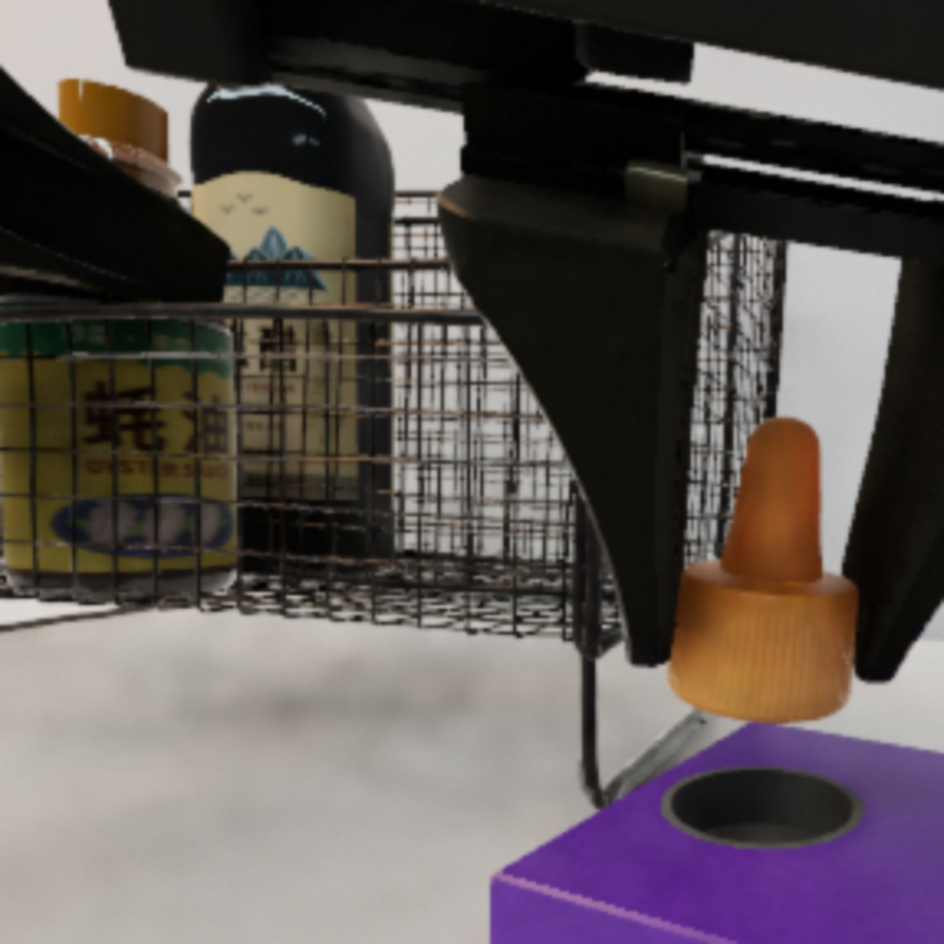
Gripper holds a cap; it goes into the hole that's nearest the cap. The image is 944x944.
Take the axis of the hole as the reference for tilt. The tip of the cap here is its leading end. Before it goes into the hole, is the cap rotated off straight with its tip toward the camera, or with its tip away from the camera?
It's rotated with its tip away from the camera.
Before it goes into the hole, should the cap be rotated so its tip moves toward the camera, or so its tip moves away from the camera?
It should be rotated so its tip moves toward the camera.
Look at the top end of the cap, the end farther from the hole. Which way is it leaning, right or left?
Right
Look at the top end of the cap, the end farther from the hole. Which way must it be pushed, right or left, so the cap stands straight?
Left
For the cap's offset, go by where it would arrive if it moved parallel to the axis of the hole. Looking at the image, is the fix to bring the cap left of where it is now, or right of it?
The fix is to bring it right.
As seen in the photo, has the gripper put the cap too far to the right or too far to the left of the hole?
It has put it too far to the left.
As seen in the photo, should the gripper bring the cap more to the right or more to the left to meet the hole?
It should bring it more to the right.
